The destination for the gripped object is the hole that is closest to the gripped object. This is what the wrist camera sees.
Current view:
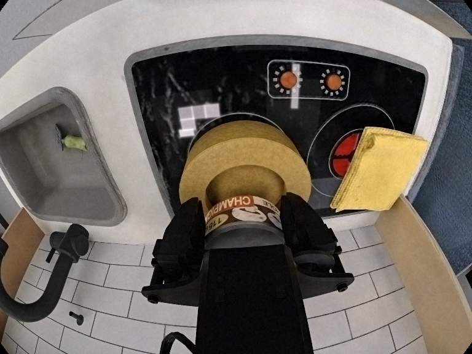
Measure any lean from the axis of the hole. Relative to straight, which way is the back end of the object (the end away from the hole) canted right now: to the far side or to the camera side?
Camera side
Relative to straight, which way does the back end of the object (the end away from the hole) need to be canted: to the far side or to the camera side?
Far side
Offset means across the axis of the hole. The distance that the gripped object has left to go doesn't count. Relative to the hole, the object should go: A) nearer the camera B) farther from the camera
A
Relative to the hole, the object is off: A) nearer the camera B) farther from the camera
B
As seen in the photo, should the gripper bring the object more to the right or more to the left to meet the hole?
It should bring it more to the right.
